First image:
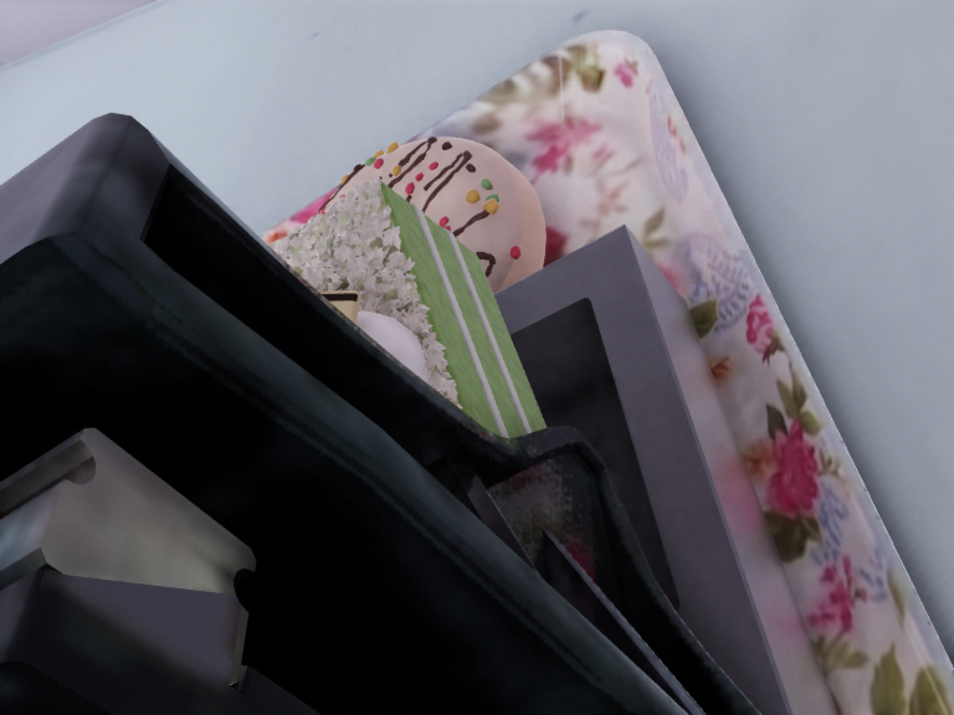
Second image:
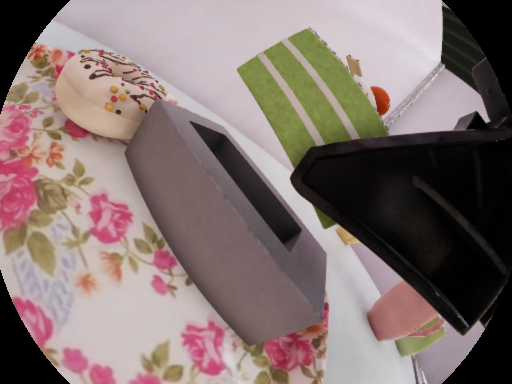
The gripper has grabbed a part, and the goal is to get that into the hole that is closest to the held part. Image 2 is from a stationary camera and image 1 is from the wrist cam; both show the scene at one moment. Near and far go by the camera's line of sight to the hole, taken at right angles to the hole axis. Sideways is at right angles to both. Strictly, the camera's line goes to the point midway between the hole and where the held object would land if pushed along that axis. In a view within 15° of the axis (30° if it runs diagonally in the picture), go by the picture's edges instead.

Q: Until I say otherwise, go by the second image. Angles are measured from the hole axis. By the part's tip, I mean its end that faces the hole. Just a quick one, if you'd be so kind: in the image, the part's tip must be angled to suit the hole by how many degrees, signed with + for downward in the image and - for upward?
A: +13°

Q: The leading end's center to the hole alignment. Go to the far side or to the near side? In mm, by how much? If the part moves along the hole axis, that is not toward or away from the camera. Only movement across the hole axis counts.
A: far side, 5.7 mm

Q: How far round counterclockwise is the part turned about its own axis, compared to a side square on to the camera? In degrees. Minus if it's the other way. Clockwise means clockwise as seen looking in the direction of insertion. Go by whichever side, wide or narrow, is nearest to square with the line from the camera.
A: -12

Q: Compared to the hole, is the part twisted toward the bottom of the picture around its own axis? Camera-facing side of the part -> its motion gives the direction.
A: yes

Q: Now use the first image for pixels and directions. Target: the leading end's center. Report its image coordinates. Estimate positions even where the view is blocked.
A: [467, 443]

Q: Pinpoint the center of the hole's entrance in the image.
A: [553, 469]

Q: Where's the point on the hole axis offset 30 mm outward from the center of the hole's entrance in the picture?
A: [463, 398]

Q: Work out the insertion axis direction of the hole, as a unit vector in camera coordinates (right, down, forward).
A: [0.53, 0.46, 0.72]

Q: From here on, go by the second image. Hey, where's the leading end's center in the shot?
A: [285, 145]

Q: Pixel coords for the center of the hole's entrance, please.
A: [249, 178]

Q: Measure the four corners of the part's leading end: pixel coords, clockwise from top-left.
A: [234, 68], [259, 95], [322, 212], [324, 231]

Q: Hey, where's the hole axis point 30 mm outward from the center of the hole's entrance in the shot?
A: [301, 129]

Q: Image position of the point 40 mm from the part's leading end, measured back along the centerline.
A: [373, 98]

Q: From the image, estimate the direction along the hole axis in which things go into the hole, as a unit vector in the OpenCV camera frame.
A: [-0.71, 0.63, 0.32]

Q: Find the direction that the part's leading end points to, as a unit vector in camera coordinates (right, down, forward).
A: [-0.83, 0.44, 0.34]

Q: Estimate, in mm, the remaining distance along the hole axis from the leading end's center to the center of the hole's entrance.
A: 21.1 mm

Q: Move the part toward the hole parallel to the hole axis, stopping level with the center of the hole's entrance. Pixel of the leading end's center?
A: [246, 181]

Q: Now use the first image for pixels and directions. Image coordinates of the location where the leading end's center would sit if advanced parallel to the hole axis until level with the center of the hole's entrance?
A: [529, 489]
